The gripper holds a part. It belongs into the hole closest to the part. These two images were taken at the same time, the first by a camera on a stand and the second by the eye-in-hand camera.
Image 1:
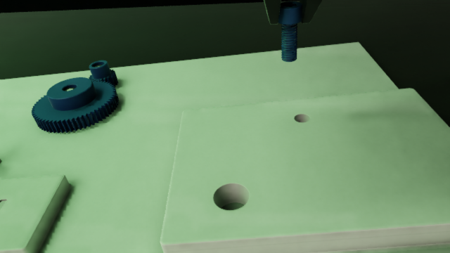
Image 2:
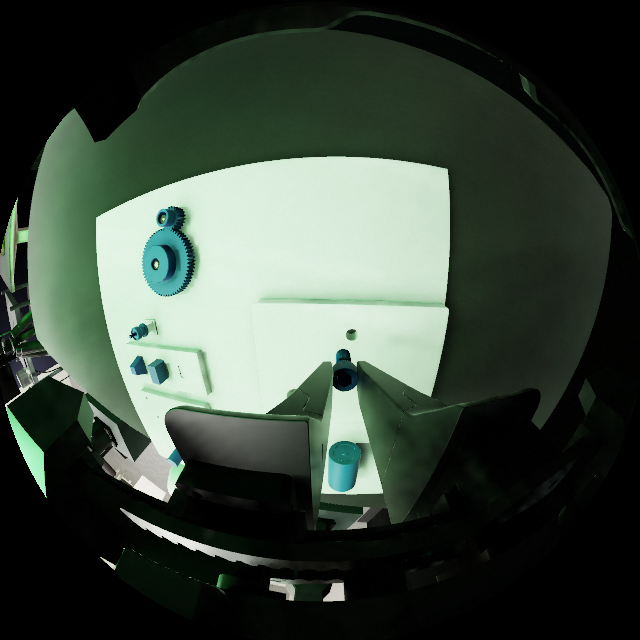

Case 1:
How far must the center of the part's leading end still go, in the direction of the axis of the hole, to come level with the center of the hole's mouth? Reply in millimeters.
38 mm

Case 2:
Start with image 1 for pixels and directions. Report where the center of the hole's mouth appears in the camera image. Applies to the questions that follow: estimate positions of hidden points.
(302, 118)

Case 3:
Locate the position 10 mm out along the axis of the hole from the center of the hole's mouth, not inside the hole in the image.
(302, 103)

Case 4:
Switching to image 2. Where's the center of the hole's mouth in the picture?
(352, 334)

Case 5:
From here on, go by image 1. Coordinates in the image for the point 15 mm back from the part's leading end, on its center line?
(289, 31)

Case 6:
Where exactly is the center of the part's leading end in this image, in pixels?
(289, 58)

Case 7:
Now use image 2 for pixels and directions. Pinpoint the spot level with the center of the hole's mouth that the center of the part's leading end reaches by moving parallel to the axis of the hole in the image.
(342, 331)

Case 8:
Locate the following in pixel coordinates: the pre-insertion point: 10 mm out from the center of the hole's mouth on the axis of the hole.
(352, 340)

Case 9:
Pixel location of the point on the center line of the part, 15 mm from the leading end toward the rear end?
(343, 367)

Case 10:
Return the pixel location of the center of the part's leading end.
(343, 354)

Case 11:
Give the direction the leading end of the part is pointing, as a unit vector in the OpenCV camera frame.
[0.07, -0.28, 0.96]

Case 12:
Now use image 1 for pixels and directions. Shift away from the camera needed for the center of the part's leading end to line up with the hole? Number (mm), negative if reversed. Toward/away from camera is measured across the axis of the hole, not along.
-1

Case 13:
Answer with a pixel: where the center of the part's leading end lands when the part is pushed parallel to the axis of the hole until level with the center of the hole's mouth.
(289, 117)
